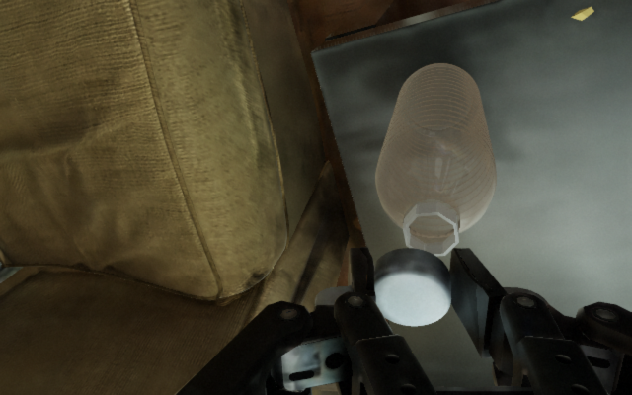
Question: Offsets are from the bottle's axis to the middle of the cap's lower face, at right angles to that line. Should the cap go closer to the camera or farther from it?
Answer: Closer

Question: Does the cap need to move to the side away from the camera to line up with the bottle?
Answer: No

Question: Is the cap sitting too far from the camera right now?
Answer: Yes

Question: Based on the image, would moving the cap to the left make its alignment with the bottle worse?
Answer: Yes

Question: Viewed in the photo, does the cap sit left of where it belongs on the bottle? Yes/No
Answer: Yes

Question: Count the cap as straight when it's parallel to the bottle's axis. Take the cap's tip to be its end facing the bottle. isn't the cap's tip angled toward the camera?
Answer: yes

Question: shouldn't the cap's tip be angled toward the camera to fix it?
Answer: no
